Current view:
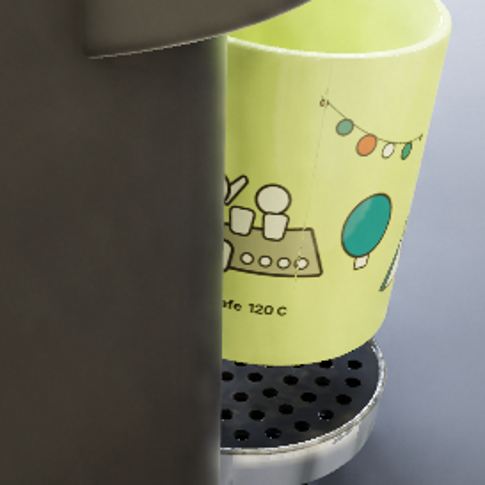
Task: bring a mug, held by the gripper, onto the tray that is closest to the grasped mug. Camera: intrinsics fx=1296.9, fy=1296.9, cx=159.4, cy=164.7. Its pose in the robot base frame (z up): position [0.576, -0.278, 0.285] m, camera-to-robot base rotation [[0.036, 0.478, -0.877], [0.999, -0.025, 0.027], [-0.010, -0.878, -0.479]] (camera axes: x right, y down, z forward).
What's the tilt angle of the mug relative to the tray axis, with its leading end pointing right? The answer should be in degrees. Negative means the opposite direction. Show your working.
Leading end at [251, 285]
50 mm back along its center line: [273, 142]
If it were straight, that would be at [255, 142]
The difference has a component of 17.8 px right
At about 3.44 px/mm, that's 17.8 / 3.44 = 5.2 mm
Its back end leans asin(5.2 / 50) = 6° that way, so its leading end points left
=> -6
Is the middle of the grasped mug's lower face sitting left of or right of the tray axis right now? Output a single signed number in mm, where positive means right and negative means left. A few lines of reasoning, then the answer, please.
Leading end at [251, 285], tray at [235, 364]
Gap along the axis ≈ 23.4 mm
Pushed straight on, it lands at [249, 347]
Its miss has a component of 14.4 px right
Scale that way ≈ 3.18 px/mm
Offset = 14.4 / 3.18 = 4.5 mm
=> 4.5
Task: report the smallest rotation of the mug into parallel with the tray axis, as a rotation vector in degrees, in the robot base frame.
[6, 1, 0]
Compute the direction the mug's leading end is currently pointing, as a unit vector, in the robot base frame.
[0.01, -0.11, -0.99]
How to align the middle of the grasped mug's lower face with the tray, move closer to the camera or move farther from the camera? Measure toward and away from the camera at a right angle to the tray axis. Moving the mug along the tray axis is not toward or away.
closer
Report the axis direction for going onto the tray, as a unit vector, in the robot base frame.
[0.00, 0.00, -1.00]
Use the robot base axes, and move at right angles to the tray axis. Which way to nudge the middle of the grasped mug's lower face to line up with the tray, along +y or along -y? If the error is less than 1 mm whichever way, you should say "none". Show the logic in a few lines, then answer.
Move right ≈ -4.5 mm, along [0.11, 0.99, 0.00]
Move farther from the camera ≈ -9.4 mm, along [-0.99, 0.11, 0.00]
y: -4.5 × 0.99 + -9.4 × 0.11 = -5.5 mm
=> -y
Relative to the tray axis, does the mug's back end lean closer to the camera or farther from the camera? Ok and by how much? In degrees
farther, 1°
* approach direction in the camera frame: [0.01, 0.88, 0.48]
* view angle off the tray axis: 53°
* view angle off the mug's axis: 58°
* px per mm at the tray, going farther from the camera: 2.0
